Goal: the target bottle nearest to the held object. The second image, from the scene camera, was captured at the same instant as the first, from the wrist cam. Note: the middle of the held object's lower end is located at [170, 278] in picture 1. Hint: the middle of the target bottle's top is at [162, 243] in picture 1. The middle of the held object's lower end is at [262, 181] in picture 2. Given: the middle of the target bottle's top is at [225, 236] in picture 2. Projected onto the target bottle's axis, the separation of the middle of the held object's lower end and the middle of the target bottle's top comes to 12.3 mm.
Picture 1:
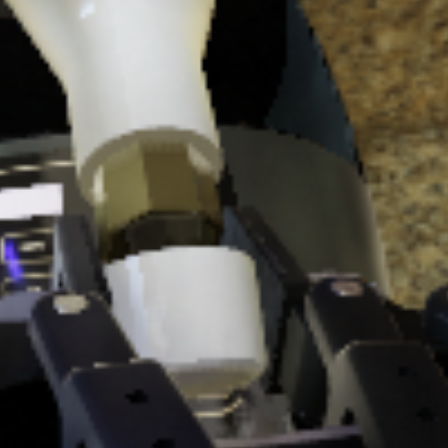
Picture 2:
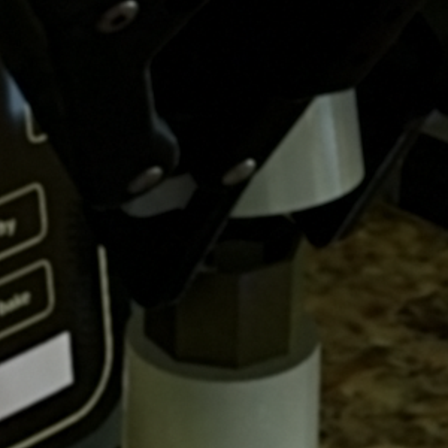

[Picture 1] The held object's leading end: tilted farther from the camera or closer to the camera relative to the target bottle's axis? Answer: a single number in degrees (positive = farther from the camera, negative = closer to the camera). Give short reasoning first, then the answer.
If it were straight, the held object would be seen about 60° from end-on
It's seen about 71° from end-on
Its tail end leans 71 - 60 = 11° farther from the camera, so its leading end points closer to the camera
Answer: -11

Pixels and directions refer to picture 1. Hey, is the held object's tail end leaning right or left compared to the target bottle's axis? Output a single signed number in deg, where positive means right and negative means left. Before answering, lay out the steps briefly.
Leading end at [170, 278]
10 mm back along its center line: [177, 331]
If it were straight, that would be at [178, 327]
The difference has a component of 1.7 px left
At about 5.67 px/mm, that's 1.7 / 5.67 = 0.3 mm
Its tail end leans asin(0.3 / 10) = 2° that way, so its leading end points right
Answer: -2

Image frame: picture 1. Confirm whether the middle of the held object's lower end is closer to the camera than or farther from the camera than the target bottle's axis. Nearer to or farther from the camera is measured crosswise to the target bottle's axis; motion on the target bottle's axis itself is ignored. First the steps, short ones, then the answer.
Picture 1: leading end at [170, 278], target bottle at [162, 243]
Picture 2: leading end at [262, 181], target bottle at [225, 236]
Let g be the gap along the axis, d the offset away from picture 1's camera, and s the offset to the right in picture 1
s ≈ 0.5 mm
In picture 1 it looks 6.5 mm out along the axis: 0.84 g + 0.54 d = 6.5
In picture 2 it looks 5.3 mm across the axis (right is positive): -0.77 d - 0.63 s = 5.3
Solving: g = 12.4 mm, d = -7.3 mm
Answer: Closer
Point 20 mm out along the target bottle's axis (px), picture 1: [176, 334]
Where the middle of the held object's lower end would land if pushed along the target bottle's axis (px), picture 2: [259, 253]
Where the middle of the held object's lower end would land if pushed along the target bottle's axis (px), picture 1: [162, 223]

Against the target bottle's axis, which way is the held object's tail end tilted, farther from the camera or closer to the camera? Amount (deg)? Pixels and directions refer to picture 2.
Farther, 8°

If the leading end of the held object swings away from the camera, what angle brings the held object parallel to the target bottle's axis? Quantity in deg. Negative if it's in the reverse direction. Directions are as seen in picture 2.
+8

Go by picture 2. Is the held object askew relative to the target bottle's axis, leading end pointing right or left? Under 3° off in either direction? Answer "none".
Right

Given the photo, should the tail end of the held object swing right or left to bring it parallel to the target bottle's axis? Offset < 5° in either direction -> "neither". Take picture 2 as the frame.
Right
